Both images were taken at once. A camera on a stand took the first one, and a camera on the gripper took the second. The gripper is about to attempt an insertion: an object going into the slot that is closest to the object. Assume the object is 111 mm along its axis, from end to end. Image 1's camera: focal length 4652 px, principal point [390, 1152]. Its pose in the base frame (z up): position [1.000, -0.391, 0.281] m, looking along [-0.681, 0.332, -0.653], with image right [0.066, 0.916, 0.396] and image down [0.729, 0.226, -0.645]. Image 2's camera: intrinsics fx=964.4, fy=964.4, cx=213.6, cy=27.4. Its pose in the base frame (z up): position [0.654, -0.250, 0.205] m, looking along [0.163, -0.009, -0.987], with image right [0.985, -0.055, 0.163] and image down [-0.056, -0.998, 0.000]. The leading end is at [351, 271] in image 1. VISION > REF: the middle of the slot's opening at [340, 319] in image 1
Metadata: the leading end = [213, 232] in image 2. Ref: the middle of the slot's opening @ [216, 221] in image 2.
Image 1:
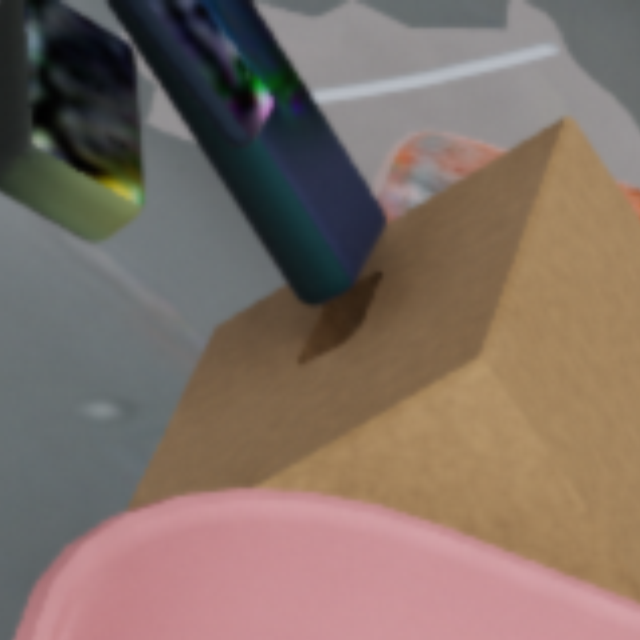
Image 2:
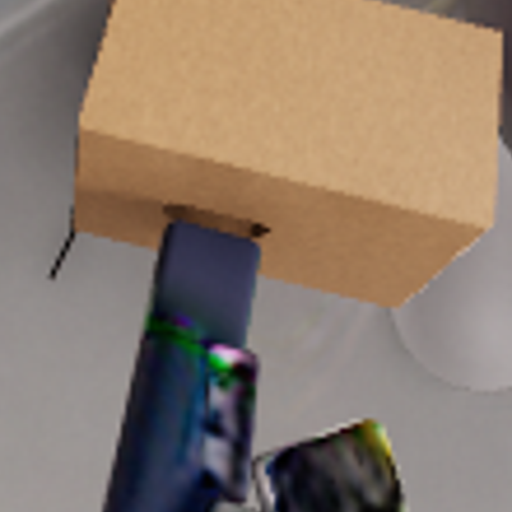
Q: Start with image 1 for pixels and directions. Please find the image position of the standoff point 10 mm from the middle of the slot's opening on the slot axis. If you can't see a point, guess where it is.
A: [273, 224]

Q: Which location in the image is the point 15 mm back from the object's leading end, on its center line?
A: [258, 123]

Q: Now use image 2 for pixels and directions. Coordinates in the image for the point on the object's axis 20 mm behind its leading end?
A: [184, 374]

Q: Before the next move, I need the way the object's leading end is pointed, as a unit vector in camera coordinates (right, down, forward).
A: [0.19, -0.79, 0.58]

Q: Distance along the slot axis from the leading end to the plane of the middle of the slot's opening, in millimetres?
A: 3.0 mm

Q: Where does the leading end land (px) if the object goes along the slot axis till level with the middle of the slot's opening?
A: [217, 213]

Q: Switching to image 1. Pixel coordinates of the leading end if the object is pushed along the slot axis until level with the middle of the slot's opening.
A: [370, 299]

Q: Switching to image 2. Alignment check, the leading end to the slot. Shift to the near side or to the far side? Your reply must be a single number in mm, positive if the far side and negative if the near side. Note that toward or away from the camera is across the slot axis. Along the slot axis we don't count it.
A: +3.2

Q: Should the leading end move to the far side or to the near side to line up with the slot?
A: far side

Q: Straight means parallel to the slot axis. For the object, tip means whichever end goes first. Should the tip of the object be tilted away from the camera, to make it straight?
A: No
